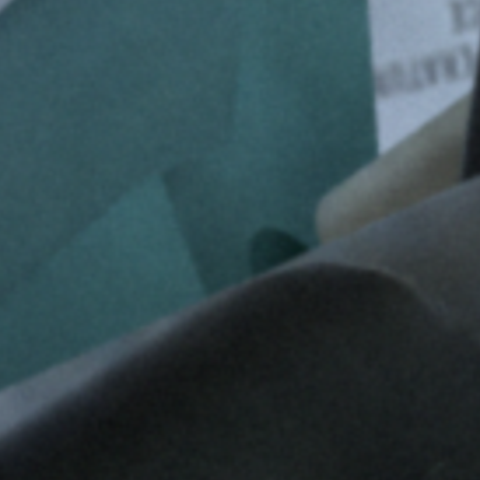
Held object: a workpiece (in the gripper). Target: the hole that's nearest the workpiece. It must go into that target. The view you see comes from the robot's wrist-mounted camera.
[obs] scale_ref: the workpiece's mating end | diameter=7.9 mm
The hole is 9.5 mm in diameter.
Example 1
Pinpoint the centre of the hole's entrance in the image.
(311, 300)
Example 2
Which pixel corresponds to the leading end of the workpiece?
(356, 263)
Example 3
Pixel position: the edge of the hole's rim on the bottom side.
(365, 371)
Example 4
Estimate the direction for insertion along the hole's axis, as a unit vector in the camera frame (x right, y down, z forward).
[-0.75, 0.61, 0.26]
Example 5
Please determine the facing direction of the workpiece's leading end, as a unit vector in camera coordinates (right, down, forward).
[-0.76, 0.56, 0.33]
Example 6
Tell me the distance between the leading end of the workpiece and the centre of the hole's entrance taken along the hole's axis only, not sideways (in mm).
3.2
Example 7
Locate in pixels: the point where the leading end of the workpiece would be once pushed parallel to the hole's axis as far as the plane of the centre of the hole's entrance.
(312, 298)
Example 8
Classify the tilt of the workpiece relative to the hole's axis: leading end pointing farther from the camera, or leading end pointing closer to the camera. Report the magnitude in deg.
4 degrees farther
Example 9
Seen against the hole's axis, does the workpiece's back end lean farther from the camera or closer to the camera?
closer
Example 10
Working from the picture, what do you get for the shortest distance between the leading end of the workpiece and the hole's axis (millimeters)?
0.4
